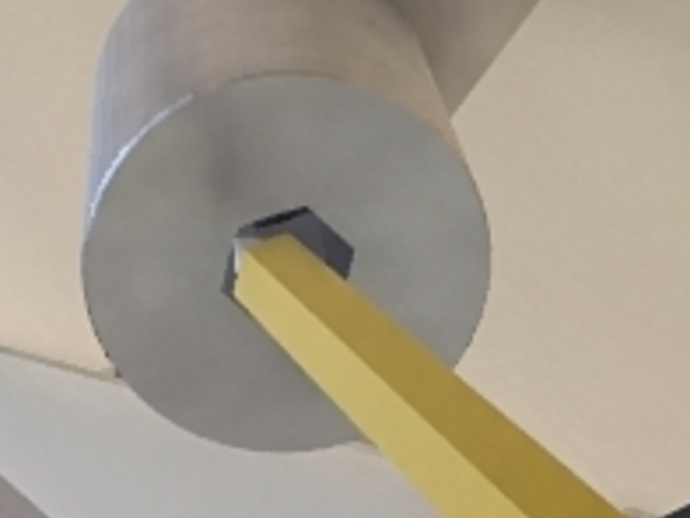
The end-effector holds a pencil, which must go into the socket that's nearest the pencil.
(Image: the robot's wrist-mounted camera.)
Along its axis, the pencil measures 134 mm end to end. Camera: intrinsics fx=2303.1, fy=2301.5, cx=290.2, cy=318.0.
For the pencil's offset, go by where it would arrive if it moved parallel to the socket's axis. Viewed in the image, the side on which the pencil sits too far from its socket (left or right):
Left
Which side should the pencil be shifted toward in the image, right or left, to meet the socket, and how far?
Right, 4 mm
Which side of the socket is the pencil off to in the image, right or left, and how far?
Left, 4 mm
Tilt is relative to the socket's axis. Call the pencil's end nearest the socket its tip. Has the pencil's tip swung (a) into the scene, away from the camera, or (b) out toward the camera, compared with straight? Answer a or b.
a
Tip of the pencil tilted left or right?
Left
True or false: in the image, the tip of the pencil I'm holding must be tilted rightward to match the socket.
True
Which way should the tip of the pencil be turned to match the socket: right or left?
Right
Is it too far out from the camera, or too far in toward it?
Too far in toward the camera, 4 mm.
